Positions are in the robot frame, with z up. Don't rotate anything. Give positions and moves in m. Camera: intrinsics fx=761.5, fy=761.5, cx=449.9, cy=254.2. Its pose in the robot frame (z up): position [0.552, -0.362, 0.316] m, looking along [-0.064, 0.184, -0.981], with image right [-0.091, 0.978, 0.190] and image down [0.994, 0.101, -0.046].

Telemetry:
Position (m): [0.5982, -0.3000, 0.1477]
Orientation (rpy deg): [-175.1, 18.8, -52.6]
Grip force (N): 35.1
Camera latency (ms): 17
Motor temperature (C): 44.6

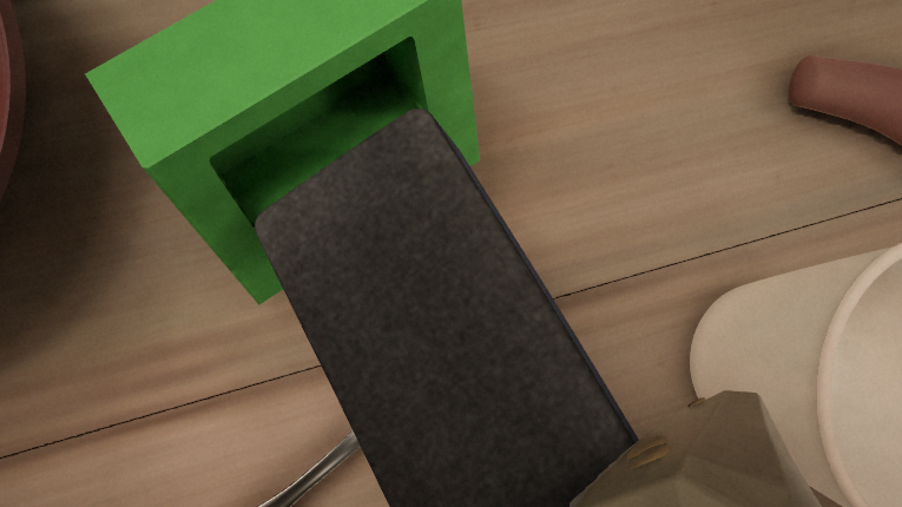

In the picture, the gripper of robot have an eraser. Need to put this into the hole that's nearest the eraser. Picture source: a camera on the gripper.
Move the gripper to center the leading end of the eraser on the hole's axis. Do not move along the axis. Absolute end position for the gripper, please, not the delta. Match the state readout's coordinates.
[0.5948, -0.3042, 0.1574]

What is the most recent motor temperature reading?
44.6 C
